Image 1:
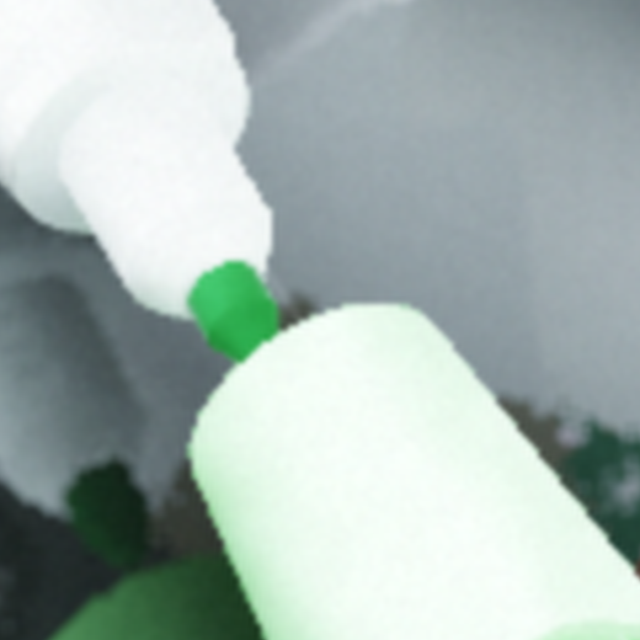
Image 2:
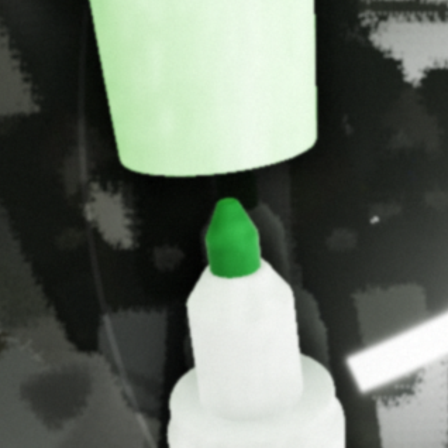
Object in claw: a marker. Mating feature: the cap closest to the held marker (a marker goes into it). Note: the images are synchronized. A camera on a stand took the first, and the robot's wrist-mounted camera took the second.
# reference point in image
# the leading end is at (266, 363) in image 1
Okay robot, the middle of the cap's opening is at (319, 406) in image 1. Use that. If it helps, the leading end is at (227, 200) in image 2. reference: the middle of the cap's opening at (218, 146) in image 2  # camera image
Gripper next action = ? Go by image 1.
It's lined up and straight, so push it straight in.
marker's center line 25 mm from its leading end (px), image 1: (96, 76)
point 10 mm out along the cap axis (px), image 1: (244, 280)
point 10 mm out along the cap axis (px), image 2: (231, 265)
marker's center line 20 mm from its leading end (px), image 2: (252, 398)
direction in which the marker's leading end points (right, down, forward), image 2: [-0.12, -0.98, -0.14]
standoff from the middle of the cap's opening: 5 mm
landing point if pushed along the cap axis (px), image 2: (220, 142)
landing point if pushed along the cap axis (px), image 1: (303, 427)
